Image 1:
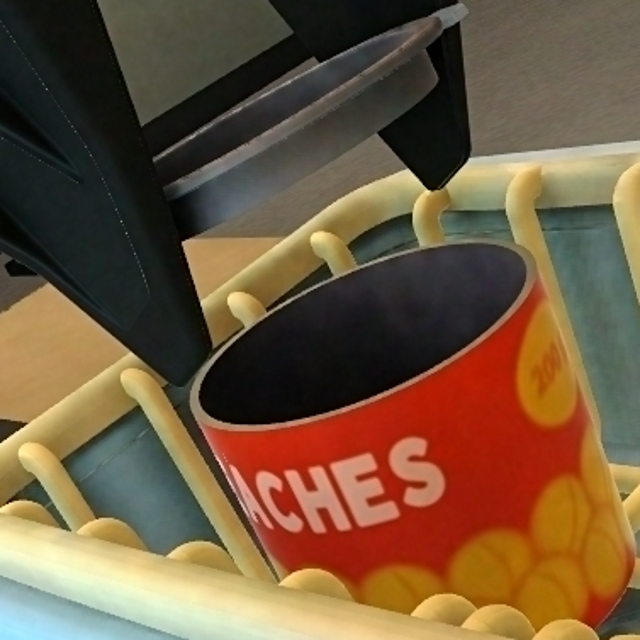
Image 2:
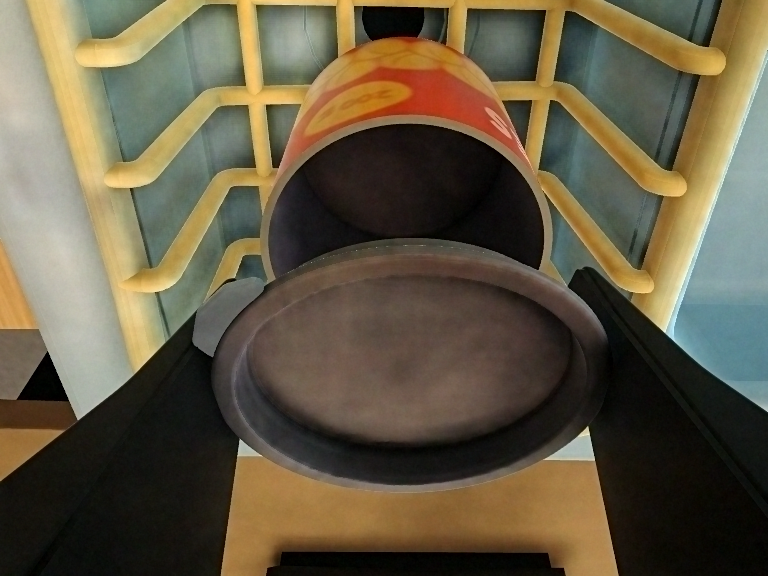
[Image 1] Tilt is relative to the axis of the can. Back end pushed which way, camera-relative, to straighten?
Toward the camera.

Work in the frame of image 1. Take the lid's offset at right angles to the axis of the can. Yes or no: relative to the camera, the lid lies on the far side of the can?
Yes

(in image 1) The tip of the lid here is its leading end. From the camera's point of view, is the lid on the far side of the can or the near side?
The far side

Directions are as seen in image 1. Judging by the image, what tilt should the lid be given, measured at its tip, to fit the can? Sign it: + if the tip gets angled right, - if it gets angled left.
-5°

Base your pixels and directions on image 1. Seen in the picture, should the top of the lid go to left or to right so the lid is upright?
right

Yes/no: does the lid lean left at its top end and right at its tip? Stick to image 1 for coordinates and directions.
yes

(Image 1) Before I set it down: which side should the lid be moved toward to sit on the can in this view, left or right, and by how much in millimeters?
Right, 2 millimeters
